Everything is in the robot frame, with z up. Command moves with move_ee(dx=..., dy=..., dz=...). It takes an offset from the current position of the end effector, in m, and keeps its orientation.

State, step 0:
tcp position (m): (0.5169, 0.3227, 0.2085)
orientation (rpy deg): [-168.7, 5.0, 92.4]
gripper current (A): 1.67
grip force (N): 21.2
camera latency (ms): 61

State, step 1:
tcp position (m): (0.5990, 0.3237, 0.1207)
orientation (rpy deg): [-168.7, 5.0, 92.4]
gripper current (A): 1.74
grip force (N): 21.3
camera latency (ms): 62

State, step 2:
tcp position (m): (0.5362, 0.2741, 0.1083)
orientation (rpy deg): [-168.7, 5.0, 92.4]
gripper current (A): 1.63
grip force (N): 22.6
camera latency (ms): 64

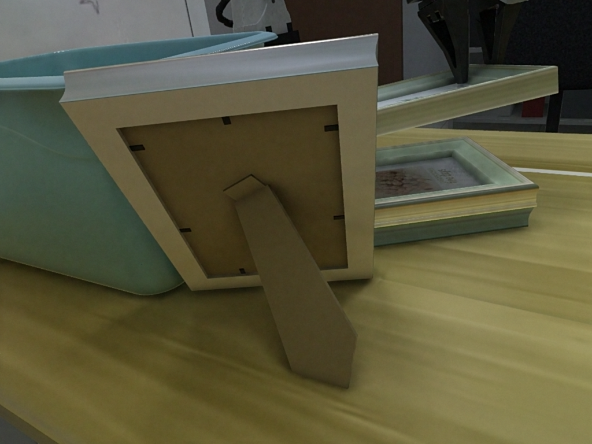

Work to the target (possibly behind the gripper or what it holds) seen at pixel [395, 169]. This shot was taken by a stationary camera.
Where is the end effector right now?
(0.5362, 0.2741, 0.1083)

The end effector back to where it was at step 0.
move_ee(dx=-0.0193, dy=0.0486, dz=0.1002)

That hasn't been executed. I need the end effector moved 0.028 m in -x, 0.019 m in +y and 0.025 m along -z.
move_ee(dx=-0.0280, dy=0.0190, dz=-0.0250)
